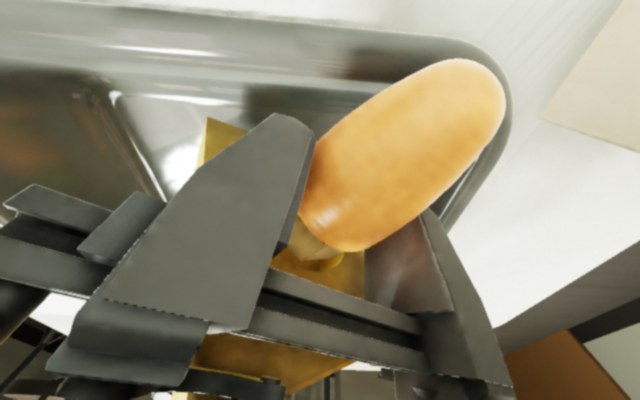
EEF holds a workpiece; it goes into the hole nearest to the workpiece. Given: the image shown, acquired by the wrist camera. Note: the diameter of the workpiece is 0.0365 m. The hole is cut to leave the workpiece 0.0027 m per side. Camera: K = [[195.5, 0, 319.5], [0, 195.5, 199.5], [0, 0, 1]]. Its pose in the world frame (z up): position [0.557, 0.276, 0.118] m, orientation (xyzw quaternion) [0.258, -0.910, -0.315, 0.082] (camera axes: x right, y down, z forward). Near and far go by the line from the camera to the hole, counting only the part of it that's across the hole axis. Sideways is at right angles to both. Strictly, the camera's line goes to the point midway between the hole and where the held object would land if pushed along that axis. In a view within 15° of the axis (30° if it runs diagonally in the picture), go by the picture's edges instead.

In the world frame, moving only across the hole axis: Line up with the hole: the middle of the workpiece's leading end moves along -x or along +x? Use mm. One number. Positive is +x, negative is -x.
-0.9
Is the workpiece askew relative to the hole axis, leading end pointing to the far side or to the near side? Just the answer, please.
far side
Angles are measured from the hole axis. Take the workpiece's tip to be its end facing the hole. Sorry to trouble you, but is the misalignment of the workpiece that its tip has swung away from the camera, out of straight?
Yes
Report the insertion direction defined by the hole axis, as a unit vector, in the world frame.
[0.00, 1.00, 0.00]
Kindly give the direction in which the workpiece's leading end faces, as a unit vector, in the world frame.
[0.03, 0.96, -0.26]
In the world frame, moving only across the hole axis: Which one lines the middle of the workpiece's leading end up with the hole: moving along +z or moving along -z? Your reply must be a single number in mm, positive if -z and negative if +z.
3.0
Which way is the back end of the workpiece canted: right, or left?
It's canted right.
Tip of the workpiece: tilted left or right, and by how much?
Left by 7°
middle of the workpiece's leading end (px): [309, 224]
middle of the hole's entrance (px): [306, 226]
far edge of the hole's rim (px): [322, 206]
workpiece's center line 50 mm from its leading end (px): [412, 141]
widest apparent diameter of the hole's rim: 97 px
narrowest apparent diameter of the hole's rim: 65 px
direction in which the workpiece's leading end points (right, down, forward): [-0.52, 0.47, 0.71]
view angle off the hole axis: 49°
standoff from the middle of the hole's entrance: 4.5 mm
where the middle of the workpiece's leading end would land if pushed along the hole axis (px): [303, 230]
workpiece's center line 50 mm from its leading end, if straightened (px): [397, 116]
